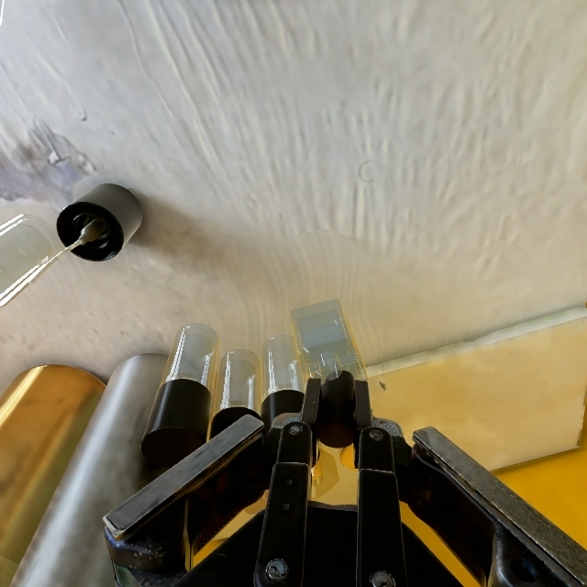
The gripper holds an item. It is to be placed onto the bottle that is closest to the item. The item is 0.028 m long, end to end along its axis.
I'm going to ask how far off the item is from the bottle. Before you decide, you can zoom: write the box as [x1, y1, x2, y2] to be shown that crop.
[260, 340, 370, 450]
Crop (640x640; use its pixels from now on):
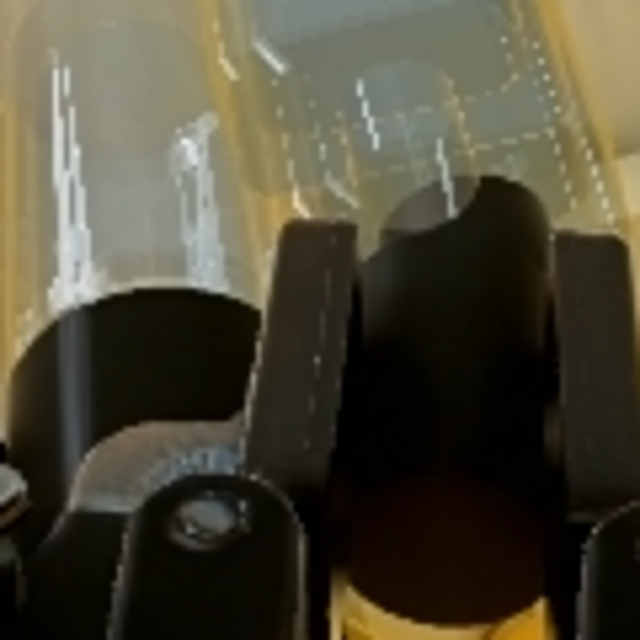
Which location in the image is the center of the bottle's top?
[416, 183]
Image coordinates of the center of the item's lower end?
[451, 308]
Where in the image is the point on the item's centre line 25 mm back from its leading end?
[445, 530]
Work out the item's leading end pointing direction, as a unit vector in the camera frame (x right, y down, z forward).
[0.12, -0.51, 0.85]
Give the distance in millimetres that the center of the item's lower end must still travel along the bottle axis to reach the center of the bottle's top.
17.1 mm
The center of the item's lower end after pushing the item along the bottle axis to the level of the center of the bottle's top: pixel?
[419, 183]
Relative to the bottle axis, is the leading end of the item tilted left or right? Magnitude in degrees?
Right, 11 degrees
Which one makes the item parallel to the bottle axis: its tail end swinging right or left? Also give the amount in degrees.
Right, 11 degrees
